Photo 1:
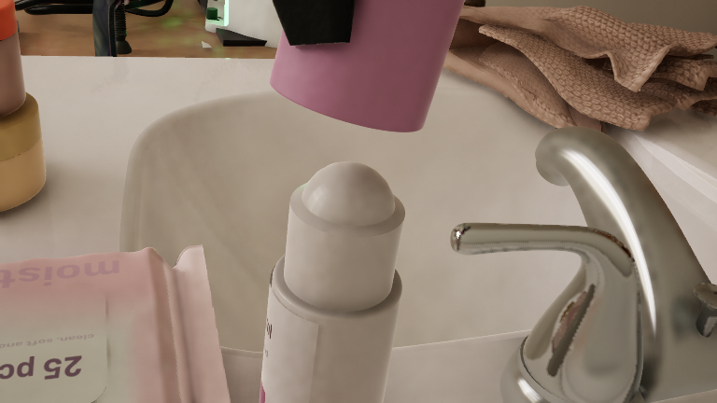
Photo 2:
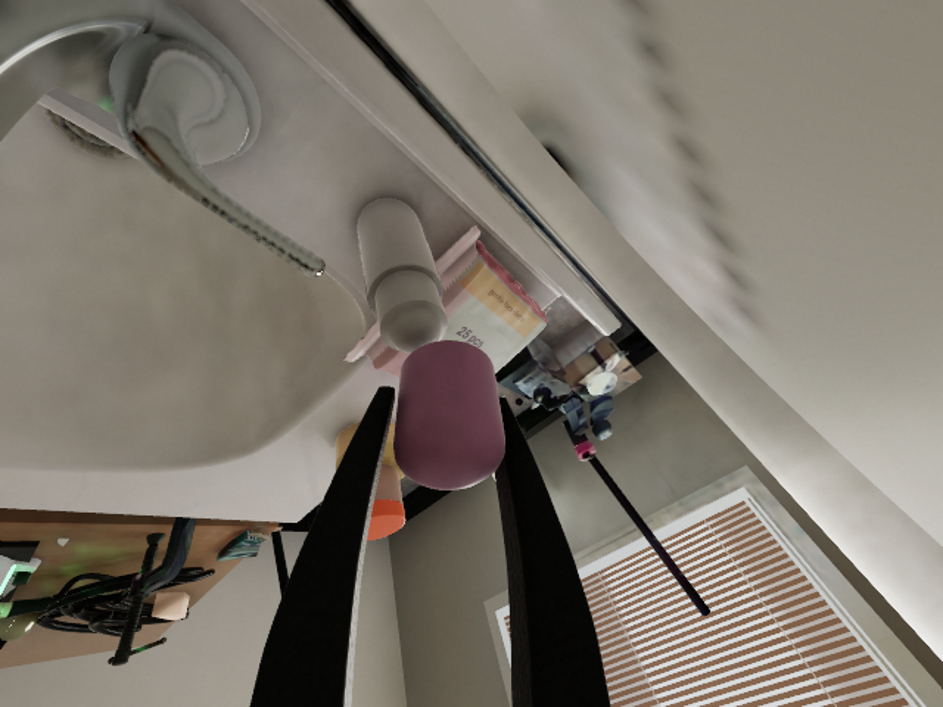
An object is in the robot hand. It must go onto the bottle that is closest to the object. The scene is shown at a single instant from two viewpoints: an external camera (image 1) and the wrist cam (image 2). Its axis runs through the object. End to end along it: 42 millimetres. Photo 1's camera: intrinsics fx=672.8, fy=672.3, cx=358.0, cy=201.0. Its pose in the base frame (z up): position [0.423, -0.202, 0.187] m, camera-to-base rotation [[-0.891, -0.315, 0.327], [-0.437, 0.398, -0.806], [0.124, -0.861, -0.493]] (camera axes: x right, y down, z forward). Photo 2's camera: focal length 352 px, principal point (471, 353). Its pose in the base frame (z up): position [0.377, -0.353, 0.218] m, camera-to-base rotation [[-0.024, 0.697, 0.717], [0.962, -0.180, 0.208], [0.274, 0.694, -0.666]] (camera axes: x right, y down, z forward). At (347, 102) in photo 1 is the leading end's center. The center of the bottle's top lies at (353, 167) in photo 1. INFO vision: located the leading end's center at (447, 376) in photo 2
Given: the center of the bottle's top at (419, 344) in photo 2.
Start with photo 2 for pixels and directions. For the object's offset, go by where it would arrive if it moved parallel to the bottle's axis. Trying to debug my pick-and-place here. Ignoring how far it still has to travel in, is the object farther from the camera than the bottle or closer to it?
Farther
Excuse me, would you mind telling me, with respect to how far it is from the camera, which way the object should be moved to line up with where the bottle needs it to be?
Nearer the camera
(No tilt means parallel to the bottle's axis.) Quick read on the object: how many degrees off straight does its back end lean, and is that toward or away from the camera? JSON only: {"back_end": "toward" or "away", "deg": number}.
{"back_end": "toward", "deg": 6.3}
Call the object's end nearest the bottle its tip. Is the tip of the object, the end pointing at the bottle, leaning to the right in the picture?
Yes
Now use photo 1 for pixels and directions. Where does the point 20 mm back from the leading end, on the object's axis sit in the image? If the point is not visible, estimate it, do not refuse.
(372, 17)
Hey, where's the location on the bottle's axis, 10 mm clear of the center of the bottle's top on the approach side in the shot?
(358, 131)
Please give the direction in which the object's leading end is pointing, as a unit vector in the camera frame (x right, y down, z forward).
[-0.28, 0.90, 0.34]
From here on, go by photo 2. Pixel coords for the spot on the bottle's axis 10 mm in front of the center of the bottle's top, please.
(423, 361)
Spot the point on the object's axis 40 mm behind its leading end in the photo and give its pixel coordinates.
(450, 467)
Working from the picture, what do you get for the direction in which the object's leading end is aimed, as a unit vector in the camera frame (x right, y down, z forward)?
[-0.07, -0.66, 0.75]
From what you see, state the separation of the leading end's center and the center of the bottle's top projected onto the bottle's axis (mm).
19.8 mm
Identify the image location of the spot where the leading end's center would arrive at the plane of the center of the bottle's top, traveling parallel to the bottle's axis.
(437, 342)
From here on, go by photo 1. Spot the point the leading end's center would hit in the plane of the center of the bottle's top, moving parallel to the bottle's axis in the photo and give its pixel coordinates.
(337, 178)
